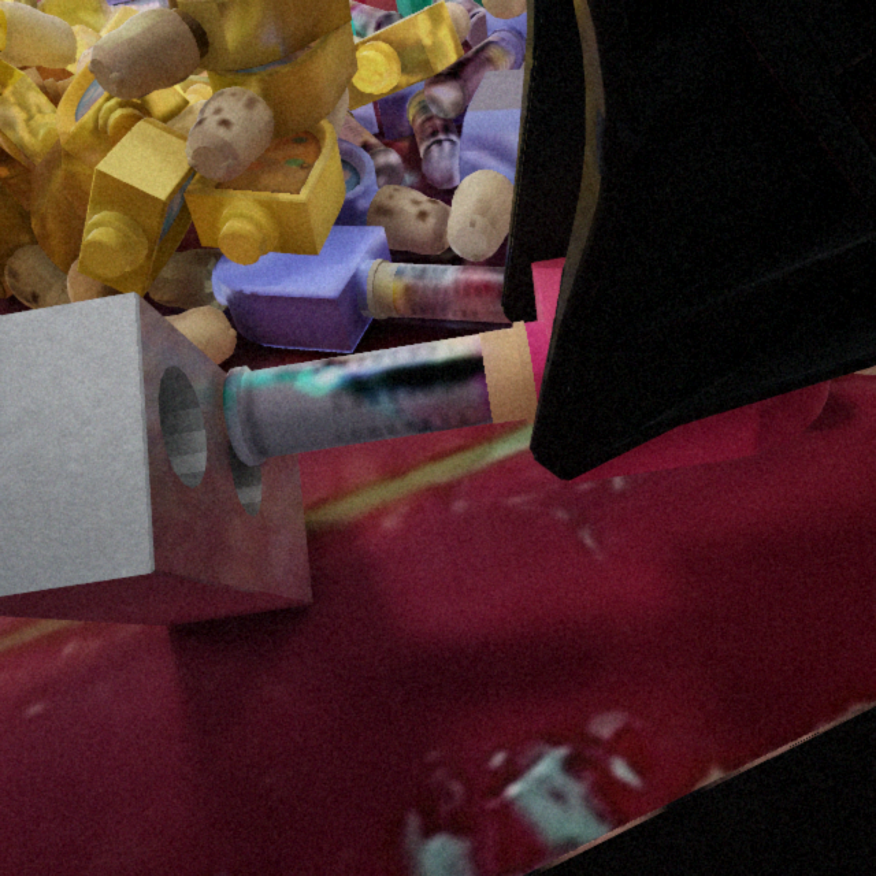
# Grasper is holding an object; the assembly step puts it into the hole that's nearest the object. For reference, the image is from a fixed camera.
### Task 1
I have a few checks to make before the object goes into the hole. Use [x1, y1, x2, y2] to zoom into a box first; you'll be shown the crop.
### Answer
[50, 140, 570, 660]
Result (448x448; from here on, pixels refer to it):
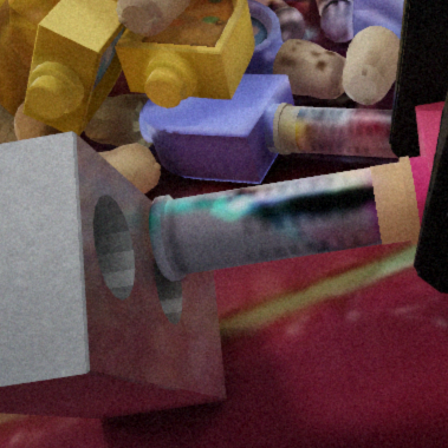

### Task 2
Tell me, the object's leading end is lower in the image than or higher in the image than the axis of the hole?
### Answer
Higher

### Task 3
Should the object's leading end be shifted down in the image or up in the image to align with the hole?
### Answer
Down
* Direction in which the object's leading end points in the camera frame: [-0.99, 0.15, 0.08]
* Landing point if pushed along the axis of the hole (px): [158, 239]
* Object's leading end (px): [162, 239]
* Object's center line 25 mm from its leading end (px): [253, 225]

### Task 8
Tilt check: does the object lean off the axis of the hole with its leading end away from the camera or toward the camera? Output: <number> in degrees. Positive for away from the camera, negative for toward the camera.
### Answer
+1

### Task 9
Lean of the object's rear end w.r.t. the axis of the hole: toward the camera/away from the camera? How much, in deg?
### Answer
Toward, 1 degree
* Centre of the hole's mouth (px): [169, 281]
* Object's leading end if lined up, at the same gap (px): [172, 280]

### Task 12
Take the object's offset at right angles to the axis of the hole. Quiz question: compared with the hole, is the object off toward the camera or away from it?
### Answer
Toward it

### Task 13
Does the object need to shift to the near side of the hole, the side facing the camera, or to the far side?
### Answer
far
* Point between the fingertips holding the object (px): [395, 197]
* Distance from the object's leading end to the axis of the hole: 0.0120 m
